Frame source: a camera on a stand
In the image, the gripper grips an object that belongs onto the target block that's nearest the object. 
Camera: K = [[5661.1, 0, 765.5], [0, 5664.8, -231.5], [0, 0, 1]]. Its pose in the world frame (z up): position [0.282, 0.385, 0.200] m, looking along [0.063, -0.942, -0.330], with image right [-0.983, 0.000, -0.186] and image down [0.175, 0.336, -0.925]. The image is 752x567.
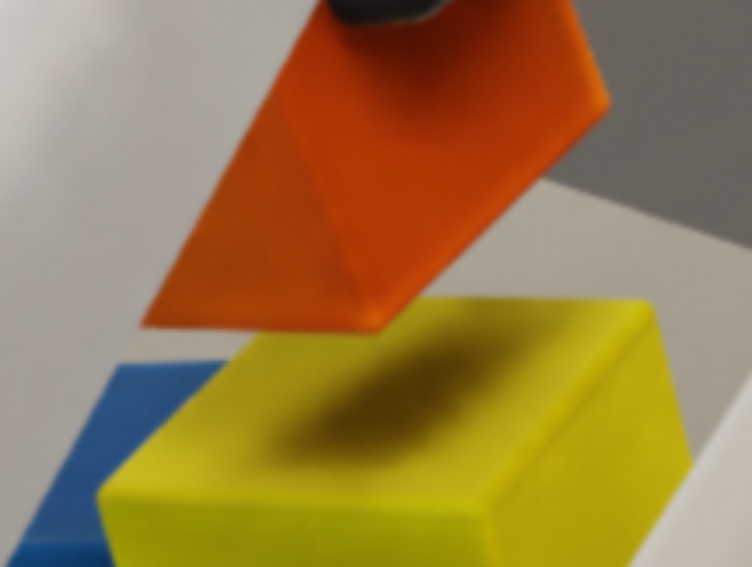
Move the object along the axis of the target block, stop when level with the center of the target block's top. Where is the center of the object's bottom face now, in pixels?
[383, 385]
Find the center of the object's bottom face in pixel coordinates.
[344, 218]
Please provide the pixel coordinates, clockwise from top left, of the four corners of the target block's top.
[87, 484], [289, 286], [663, 293], [478, 498]
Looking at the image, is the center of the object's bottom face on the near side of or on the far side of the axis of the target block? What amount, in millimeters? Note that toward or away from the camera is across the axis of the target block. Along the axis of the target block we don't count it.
0 mm
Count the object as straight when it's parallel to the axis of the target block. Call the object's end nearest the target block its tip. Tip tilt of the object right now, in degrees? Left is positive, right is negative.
-7°
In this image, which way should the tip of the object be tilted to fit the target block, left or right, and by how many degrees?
Left, 7 degrees
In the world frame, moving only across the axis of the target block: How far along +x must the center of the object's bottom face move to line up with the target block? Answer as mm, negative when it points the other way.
0
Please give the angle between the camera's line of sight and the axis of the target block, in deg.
65
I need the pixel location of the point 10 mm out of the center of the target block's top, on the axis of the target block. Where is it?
[349, 259]
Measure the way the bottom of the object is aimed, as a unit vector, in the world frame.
[-0.12, -0.04, -0.99]
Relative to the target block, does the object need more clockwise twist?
No.
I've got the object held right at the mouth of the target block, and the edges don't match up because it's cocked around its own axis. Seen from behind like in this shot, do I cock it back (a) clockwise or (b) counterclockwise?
b
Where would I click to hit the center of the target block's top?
[379, 387]
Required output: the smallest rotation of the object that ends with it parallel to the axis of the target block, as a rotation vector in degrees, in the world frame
[2, -7, 0]
